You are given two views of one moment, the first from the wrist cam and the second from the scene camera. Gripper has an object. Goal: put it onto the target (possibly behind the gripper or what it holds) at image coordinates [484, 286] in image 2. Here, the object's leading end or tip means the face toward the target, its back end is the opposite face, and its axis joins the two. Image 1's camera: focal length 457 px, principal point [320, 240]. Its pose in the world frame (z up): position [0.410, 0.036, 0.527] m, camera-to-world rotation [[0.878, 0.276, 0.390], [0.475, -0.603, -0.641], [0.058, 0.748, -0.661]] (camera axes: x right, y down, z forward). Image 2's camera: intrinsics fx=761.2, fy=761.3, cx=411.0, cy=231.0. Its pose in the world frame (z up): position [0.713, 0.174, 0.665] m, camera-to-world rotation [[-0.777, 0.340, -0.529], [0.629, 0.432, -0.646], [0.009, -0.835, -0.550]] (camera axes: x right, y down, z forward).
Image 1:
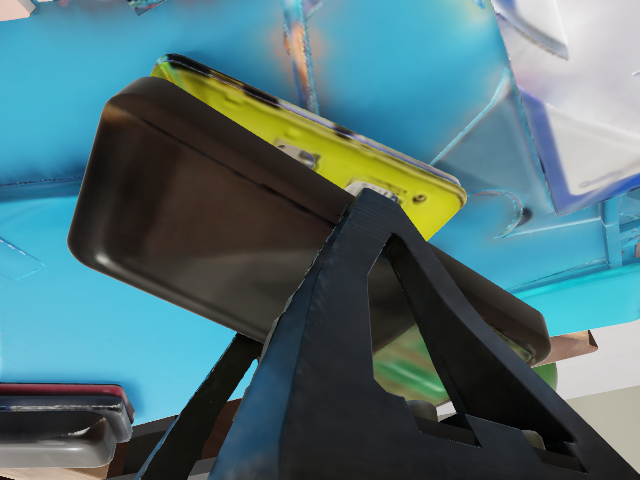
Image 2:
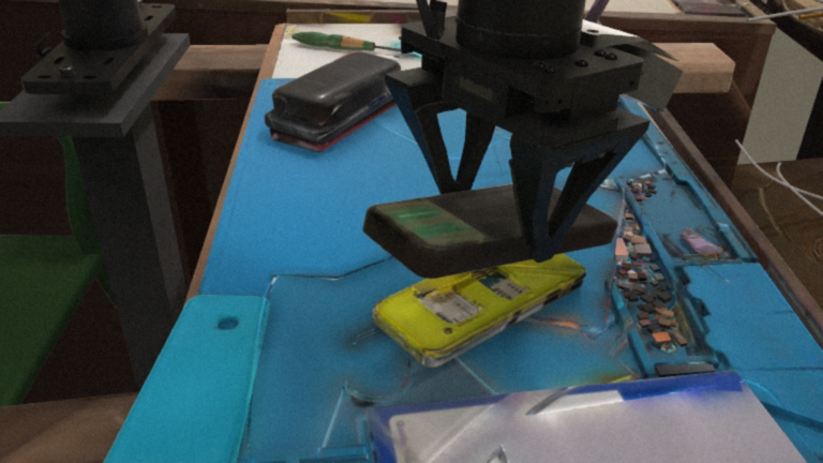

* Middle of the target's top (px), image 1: [303, 192]
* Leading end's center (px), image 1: [315, 272]
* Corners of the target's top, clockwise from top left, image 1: [154, 58], [476, 194], [393, 274], [117, 190]
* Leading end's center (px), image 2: [488, 234]
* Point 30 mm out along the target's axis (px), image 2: [488, 242]
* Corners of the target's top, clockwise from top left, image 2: [370, 304], [523, 229], [591, 269], [435, 357]
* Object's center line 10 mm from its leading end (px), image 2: [492, 216]
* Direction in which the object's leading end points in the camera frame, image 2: [-0.16, 0.90, 0.40]
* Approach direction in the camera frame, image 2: [-0.01, 0.84, 0.55]
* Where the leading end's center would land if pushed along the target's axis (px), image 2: [483, 289]
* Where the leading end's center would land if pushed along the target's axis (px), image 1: [310, 191]
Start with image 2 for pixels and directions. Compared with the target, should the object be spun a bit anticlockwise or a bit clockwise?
anticlockwise
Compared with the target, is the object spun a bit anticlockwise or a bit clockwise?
clockwise
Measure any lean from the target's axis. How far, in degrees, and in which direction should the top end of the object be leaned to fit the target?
7° to the left
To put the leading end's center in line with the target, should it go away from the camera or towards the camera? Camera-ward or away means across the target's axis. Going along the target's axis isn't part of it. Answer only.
Away
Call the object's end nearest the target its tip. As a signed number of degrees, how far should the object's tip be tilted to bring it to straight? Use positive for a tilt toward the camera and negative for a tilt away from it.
-10°
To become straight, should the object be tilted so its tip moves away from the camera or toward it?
It should be tilted so its tip moves away from the camera.
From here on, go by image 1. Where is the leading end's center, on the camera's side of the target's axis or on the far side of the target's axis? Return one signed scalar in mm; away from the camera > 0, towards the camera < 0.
0
